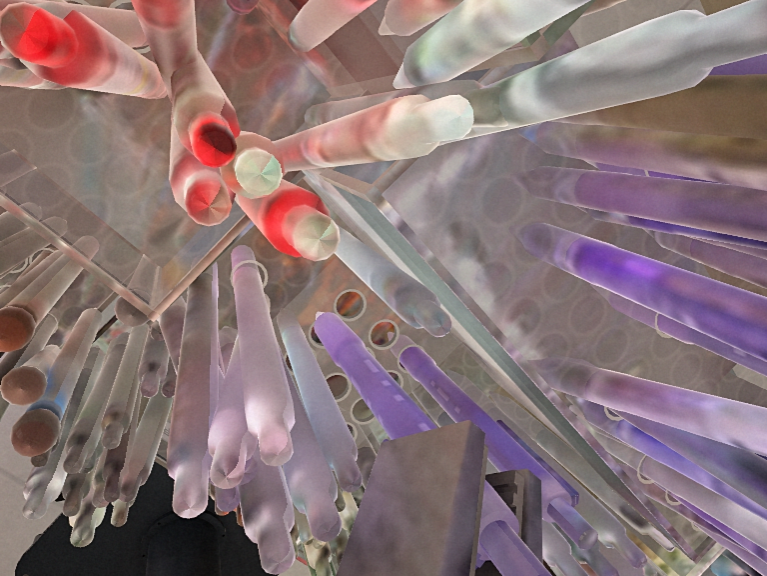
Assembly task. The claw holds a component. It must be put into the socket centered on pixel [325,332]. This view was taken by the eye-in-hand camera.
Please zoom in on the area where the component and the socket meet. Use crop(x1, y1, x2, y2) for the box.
crop(250, 270, 360, 380)
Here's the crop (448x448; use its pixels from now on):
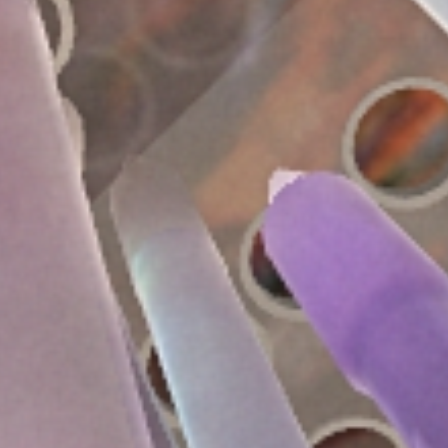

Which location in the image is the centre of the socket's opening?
(307, 256)

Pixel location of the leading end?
(278, 176)

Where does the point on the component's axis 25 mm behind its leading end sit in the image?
(343, 258)

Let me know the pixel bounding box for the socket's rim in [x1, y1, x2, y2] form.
[250, 201, 364, 310]

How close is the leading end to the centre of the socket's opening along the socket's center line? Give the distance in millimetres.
1 mm

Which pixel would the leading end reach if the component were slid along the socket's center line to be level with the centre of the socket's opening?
(275, 171)

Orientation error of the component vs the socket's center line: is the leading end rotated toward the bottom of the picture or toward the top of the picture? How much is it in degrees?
2° down

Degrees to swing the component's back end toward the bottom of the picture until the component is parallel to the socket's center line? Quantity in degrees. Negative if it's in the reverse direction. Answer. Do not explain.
2

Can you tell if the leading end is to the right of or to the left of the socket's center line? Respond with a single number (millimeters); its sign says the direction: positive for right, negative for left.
-3

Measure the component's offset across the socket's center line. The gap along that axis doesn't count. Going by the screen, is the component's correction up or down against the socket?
The correction is down on the screen.

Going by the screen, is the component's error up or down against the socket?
The error is up on the screen.

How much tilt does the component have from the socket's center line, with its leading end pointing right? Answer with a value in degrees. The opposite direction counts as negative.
-1
